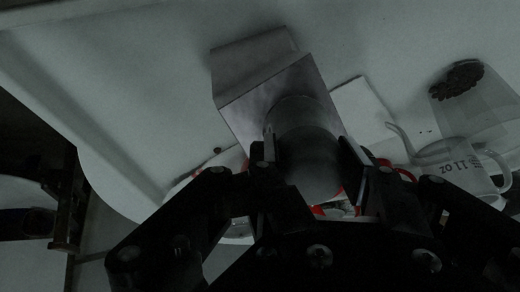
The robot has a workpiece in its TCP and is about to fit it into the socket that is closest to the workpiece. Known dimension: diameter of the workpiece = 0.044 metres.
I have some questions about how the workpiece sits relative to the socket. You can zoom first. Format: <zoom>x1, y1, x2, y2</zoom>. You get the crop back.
<zoom>220, 0, 450, 230</zoom>
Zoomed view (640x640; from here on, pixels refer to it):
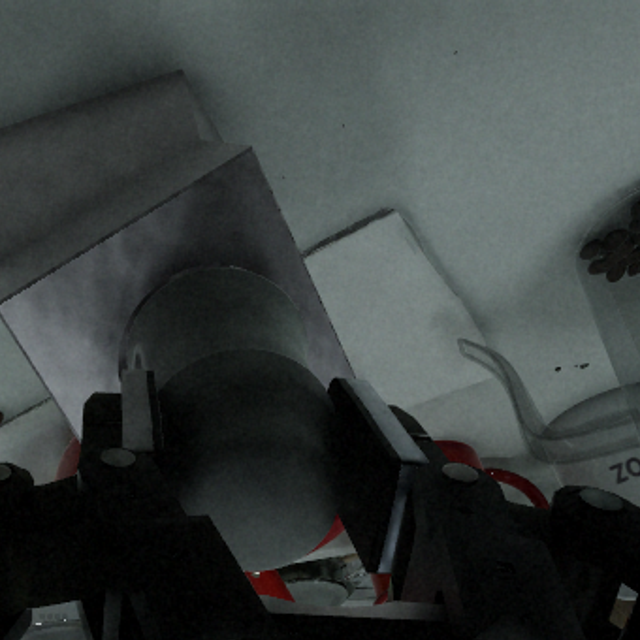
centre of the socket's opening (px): (208, 357)
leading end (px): (216, 352)
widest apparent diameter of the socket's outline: 187 px
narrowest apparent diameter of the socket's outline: 167 px
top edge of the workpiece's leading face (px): (221, 265)
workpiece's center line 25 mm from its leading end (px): (228, 397)
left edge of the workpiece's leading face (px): (126, 350)
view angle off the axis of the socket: 25.6°
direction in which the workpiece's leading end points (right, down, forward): [0.01, -0.45, 0.89]
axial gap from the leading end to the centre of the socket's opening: 9.1 mm
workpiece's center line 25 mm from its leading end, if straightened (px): (255, 383)
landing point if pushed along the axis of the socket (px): (204, 342)
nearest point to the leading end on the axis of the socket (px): (220, 367)
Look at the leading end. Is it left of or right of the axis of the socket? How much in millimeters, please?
1.3 mm left
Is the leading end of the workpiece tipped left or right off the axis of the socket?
right
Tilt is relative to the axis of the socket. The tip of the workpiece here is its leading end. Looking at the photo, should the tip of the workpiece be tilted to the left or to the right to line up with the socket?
To the left.
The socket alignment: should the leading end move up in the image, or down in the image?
down
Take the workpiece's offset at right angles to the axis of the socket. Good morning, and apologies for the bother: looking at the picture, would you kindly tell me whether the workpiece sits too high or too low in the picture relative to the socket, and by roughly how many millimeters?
Too high, by 4.0 mm
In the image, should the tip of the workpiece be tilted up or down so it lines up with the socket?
down
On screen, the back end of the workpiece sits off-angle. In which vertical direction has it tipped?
Down
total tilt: 15.0°
